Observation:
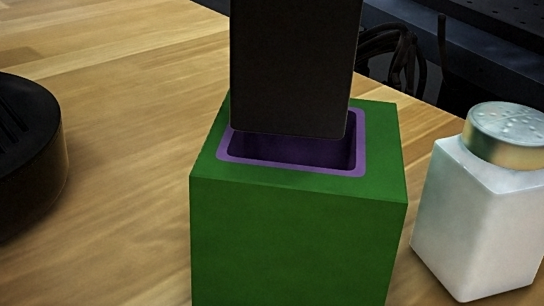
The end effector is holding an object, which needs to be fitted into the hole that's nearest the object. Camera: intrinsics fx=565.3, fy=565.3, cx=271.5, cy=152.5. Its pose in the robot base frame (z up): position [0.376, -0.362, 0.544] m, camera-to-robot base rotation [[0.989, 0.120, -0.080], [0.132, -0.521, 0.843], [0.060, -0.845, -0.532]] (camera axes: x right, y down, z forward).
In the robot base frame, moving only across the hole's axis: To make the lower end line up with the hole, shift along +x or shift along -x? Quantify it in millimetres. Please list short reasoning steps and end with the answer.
Move right ≈ 2.5 mm, along [1.00, 0.06, 0.00]
Move farther from the camera ≈ -0.9 mm, along [-0.06, 1.00, 0.00]
x: 2.5 × 1.0 + -0.9 × -0.06 = 2.6 mm
Answer: 2.6 mm +x
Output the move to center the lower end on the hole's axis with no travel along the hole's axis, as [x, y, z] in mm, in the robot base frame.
[2.6, -0.8, 0.0]
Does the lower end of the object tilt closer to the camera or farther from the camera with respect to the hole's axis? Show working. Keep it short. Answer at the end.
If it were straight, the object would be seen about 62° from end-on
It's seen about 59° from end-on
Its top leans 62 - 59 = 3° closer to the camera, so its lower end points farther from the camera
Answer: Farther
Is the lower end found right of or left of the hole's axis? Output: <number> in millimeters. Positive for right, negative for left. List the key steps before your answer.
Lower end at [290, 108], hole at [295, 131]
Gap along the axis ≈ 7.9 mm
Pushed straight in, it lands at [288, 129]
Its miss has a component of 7.5 px left
Scale that way ≈ 2.97 px/mm
Offset = 7.5 / 2.97 = 2.5 mm
Answer: -2.5
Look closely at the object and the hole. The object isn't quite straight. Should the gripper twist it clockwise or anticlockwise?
clockwise
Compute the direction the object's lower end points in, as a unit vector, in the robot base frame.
[0.01, 0.06, -1.00]
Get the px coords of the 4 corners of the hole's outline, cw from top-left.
[246, 98], [356, 111], [355, 171], [224, 155]
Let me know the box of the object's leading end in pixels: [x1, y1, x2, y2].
[228, 78, 344, 144]
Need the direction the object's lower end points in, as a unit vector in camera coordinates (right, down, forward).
[-0.04, 0.81, 0.58]
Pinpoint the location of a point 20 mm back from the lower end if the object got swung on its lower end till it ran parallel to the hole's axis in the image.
[295, 51]
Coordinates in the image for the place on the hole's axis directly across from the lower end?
[297, 110]
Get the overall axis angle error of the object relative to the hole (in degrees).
4
